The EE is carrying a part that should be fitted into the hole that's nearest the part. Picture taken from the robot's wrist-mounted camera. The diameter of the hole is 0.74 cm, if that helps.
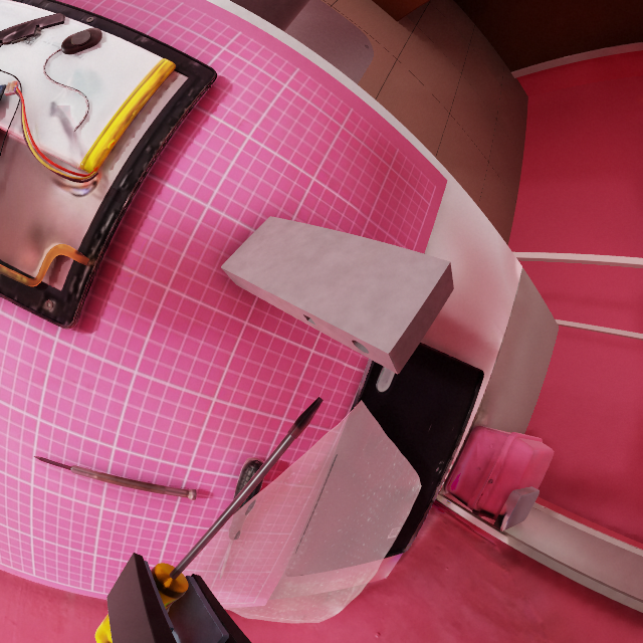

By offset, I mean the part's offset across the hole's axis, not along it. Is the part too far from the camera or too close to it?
Too far from the camera, by 2.8 mm.

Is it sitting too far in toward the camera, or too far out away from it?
Too far out away from it

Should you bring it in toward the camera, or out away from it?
In toward the camera
